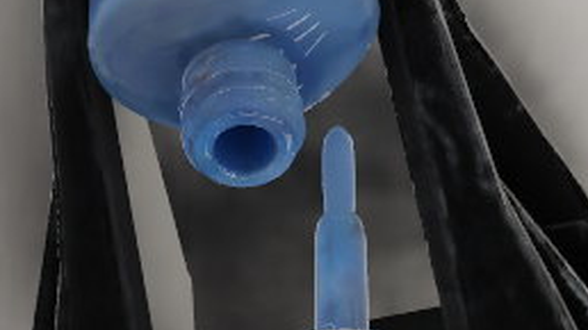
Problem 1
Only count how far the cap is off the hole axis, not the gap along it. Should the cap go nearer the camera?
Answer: No
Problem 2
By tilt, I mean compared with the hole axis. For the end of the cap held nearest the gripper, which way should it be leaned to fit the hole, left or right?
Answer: right
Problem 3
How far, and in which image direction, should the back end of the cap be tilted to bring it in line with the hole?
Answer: 5° to the right
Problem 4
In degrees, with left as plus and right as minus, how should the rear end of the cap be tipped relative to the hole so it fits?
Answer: -5°
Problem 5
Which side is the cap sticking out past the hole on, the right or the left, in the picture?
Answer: right
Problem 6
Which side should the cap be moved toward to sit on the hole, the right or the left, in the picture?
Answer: left
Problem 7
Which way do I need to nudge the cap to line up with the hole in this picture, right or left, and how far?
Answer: Left, 9.5 mm
